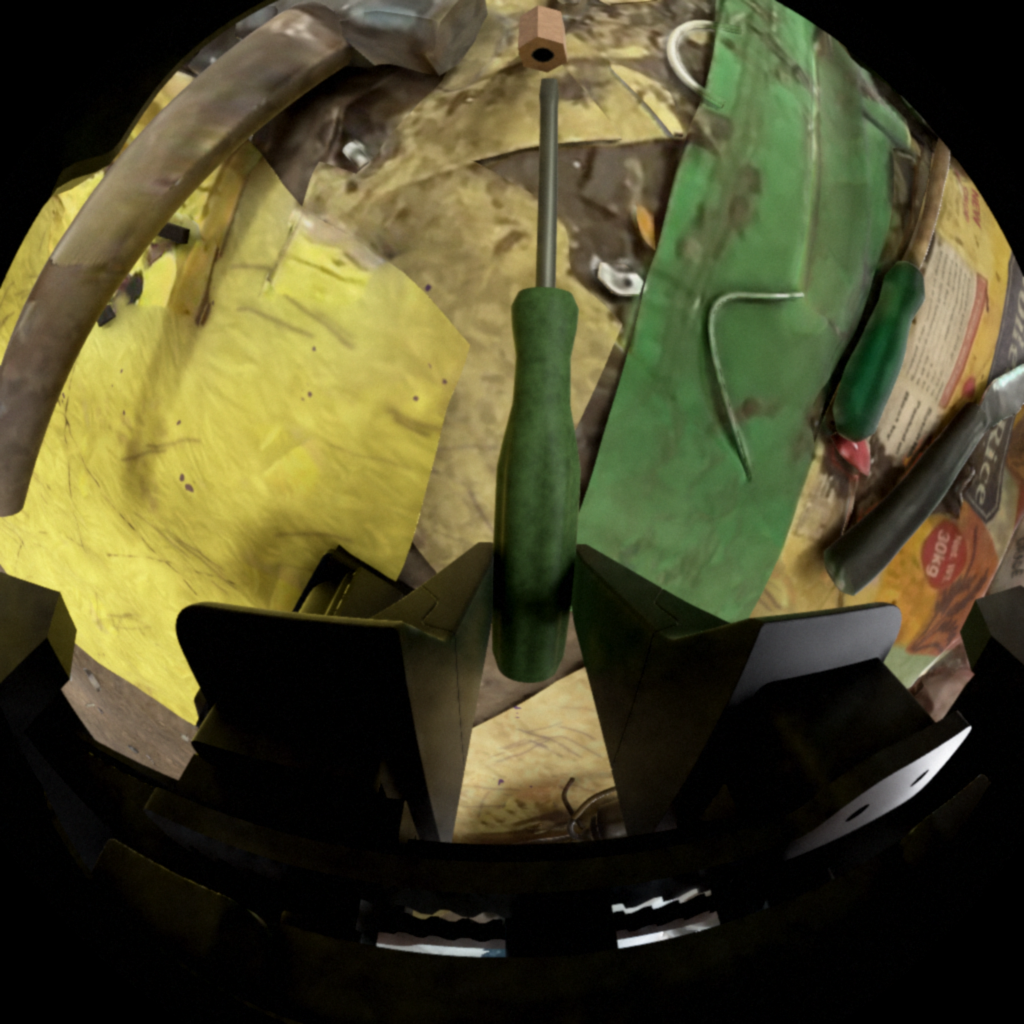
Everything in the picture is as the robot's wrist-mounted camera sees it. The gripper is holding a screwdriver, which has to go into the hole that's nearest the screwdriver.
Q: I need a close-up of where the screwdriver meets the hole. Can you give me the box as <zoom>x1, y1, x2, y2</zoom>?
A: <zoom>450, 0, 630, 180</zoom>
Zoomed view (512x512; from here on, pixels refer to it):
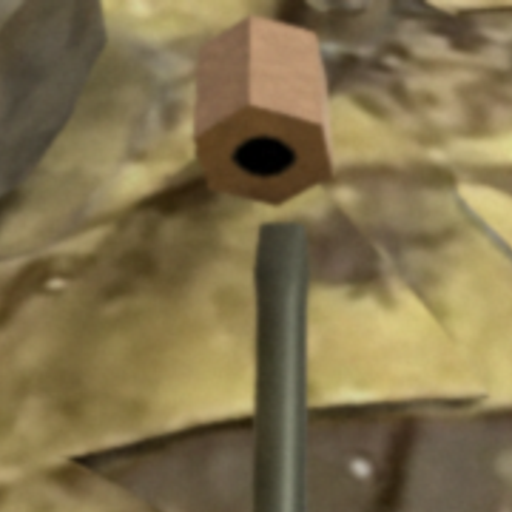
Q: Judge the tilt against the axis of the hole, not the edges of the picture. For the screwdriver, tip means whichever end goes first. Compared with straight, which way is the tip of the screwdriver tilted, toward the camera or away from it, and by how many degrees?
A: Toward the camera, 11.0°
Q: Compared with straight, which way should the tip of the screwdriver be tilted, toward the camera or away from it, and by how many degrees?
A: Away from the camera, 11.0°
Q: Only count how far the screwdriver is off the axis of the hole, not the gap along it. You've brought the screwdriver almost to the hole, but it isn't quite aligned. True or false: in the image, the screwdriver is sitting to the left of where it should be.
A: False
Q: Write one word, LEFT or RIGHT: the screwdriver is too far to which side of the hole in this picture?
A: RIGHT
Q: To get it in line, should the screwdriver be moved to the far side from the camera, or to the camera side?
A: To the far side from the camera, 3.7 mm.
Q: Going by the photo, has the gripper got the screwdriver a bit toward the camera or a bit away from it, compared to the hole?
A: A bit toward the camera, 3.7 mm.
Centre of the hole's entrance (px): [264, 156]
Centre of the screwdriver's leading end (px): [282, 224]
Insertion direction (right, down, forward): [0.04, -1.00, -0.05]
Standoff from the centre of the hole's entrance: 22.5 mm
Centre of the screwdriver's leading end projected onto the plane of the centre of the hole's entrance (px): [279, 133]
